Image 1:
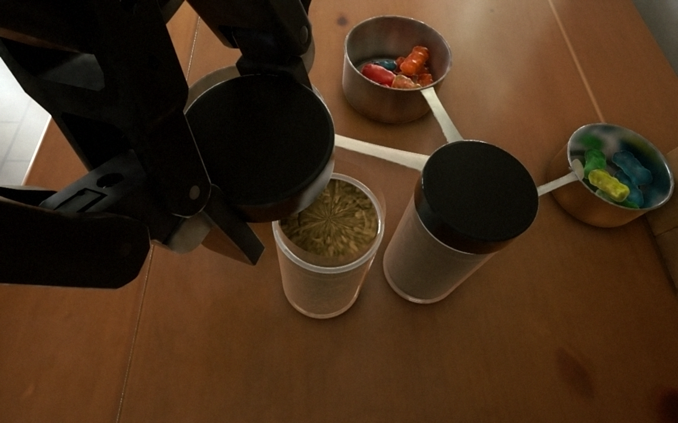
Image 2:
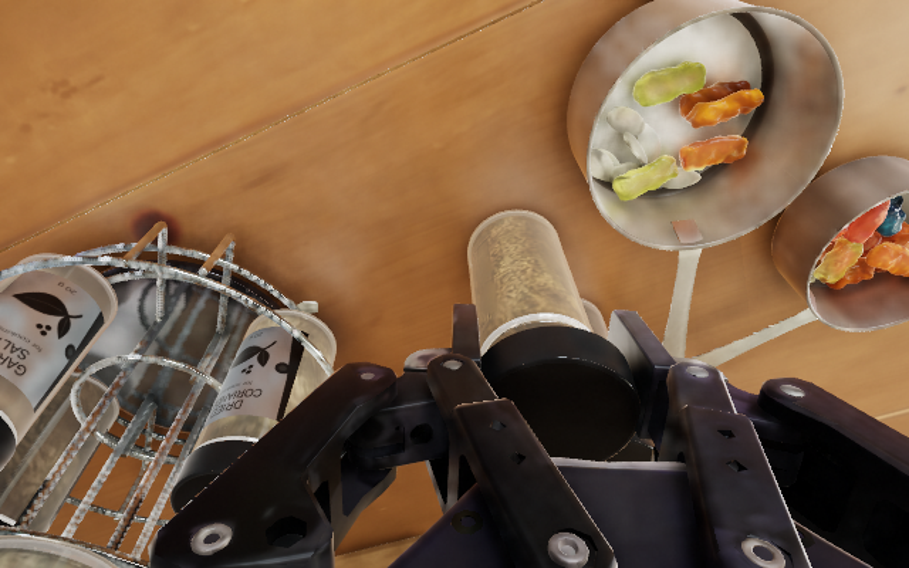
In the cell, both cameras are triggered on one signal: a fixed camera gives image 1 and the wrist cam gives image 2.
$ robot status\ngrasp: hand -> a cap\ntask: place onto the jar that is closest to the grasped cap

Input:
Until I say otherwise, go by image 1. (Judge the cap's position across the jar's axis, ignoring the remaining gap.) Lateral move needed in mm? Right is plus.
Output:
22.0 mm
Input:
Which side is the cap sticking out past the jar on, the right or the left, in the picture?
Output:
left
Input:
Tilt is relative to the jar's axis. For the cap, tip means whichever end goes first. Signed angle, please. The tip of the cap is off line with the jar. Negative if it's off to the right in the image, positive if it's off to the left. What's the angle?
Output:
-3°
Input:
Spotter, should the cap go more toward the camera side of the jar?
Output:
Yes
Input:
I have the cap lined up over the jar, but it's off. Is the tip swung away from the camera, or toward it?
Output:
Away from the camera.
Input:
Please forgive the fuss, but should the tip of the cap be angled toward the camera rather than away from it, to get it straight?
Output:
Yes
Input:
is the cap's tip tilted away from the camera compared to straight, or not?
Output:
yes
